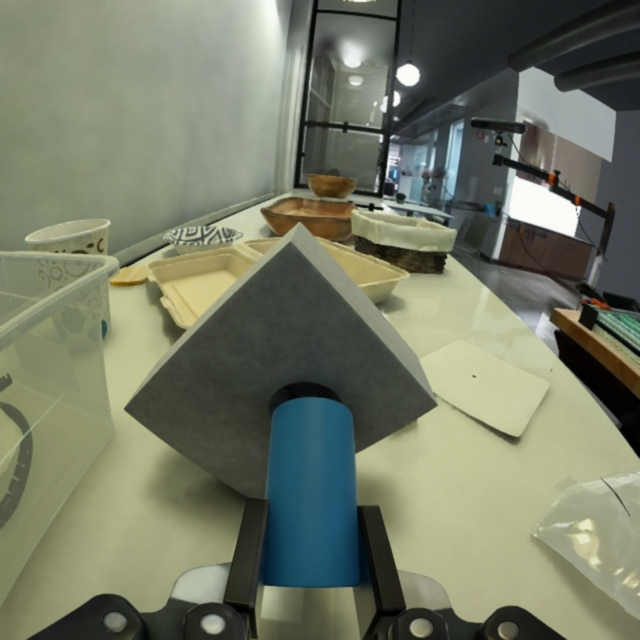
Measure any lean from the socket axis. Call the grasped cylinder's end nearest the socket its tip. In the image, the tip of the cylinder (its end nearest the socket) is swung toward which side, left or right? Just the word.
left
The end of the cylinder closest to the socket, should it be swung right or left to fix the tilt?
It should be swung right.
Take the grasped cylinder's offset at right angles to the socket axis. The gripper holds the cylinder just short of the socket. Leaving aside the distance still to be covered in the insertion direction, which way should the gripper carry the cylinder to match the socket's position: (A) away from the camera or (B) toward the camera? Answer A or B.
A
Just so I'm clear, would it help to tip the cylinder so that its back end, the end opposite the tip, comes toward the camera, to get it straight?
Yes
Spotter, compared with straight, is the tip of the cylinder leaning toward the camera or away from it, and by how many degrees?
Toward the camera, 16°
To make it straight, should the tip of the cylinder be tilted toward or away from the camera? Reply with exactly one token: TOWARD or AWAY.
AWAY
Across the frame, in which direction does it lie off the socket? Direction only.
right
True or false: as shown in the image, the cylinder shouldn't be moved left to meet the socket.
False
